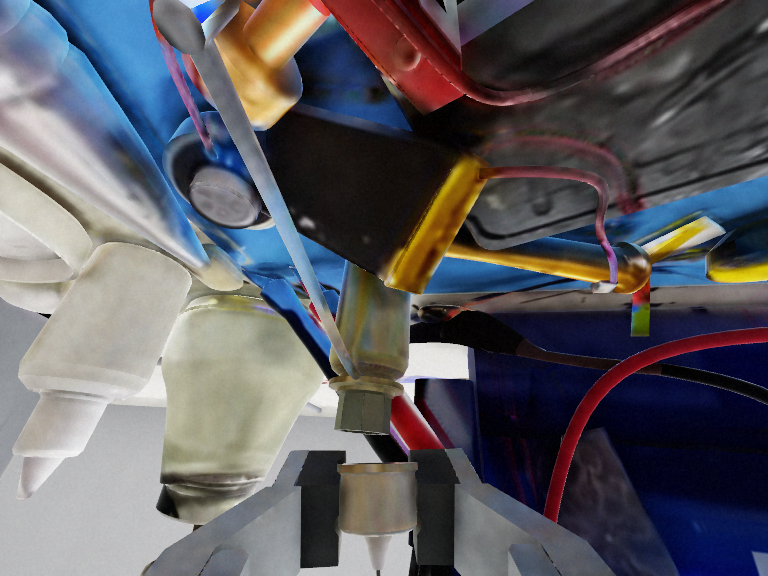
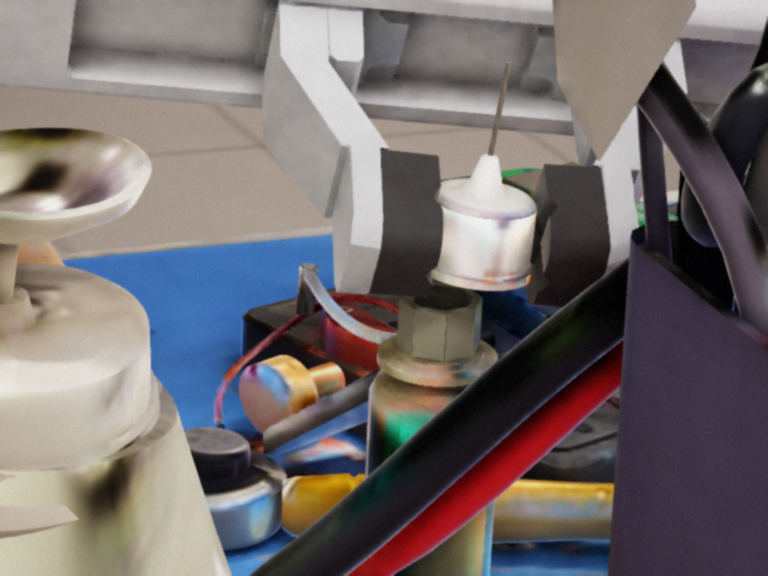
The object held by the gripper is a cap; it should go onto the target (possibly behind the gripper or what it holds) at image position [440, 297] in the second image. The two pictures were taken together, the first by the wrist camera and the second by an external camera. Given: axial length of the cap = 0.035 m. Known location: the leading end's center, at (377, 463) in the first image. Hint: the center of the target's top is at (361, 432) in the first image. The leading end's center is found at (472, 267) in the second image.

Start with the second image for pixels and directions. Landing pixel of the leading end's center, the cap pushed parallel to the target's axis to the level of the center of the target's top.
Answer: (470, 303)
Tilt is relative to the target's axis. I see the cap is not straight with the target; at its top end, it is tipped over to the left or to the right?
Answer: It is tipped to the right.
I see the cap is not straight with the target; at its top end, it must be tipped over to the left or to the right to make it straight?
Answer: It must be tipped to the left.
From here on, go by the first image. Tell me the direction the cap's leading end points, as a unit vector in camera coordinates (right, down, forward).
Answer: [-0.02, -0.87, 0.50]
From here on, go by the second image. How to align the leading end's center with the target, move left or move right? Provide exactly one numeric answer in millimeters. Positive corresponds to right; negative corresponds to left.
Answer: -4.9
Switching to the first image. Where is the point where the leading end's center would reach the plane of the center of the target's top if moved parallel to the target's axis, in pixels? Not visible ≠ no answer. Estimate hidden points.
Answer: (379, 434)
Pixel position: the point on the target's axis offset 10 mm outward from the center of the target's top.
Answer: (357, 480)
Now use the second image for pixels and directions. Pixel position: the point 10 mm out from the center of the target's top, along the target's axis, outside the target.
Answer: (444, 240)
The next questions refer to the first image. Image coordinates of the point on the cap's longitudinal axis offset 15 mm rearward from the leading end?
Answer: (377, 542)
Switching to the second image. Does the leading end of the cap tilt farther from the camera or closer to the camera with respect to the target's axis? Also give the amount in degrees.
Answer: 1° closer
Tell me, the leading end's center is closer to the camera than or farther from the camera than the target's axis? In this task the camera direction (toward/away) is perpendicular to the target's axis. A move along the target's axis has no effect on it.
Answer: closer
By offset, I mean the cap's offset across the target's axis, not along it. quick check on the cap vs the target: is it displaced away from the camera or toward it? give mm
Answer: toward the camera, 1.9 mm
